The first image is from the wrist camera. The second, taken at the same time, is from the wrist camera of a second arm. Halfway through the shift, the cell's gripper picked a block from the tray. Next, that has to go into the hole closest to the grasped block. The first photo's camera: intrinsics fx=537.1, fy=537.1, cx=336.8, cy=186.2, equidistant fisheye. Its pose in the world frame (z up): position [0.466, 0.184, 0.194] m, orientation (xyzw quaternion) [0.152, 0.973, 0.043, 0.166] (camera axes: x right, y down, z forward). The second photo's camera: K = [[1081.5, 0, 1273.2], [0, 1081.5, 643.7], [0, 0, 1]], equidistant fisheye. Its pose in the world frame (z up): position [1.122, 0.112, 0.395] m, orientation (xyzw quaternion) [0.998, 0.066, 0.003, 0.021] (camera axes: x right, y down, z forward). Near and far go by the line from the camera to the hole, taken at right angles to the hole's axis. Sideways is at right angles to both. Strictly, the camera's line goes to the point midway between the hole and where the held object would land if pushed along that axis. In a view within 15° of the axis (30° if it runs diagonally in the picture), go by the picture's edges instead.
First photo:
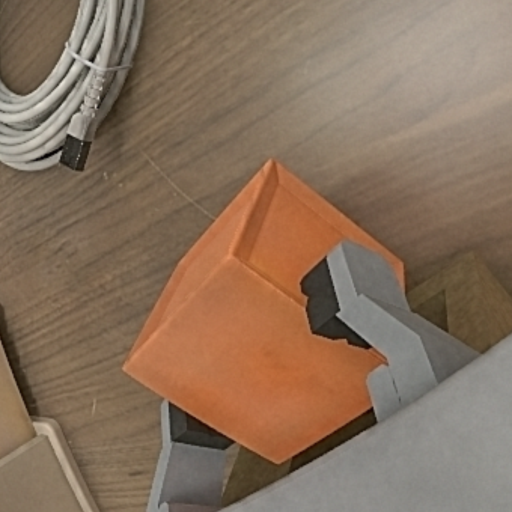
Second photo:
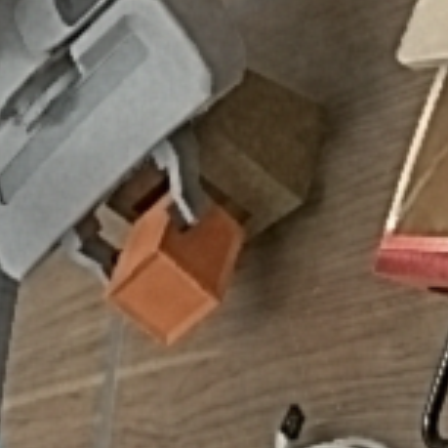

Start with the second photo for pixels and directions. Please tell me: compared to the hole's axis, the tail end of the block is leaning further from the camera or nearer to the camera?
Nearer
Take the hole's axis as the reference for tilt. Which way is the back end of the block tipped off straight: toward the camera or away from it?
The back end is tipped toward the camera.
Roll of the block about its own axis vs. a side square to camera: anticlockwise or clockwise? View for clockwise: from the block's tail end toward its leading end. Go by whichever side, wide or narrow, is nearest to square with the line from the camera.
Clockwise
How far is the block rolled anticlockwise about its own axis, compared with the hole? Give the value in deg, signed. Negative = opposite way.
-1
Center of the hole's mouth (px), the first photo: (370, 386)
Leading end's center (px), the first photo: (344, 363)
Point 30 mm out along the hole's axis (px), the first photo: (303, 322)
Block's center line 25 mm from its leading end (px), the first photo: (279, 318)
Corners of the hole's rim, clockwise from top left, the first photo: (315, 367), (444, 288), (454, 411), (283, 489)
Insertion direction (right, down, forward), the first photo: [0.65, 0.73, 0.19]
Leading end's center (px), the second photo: (189, 227)
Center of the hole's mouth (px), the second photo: (190, 211)
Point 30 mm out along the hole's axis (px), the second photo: (175, 255)
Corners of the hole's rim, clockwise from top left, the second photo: (130, 207), (184, 161), (253, 215), (197, 255)
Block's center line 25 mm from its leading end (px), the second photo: (176, 259)
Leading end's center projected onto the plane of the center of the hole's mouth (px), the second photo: (194, 211)
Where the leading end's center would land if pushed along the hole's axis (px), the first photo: (366, 384)
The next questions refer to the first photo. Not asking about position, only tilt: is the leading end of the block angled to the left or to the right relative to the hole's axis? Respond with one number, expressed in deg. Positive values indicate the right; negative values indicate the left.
+9
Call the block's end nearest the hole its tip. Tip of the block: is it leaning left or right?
Right.
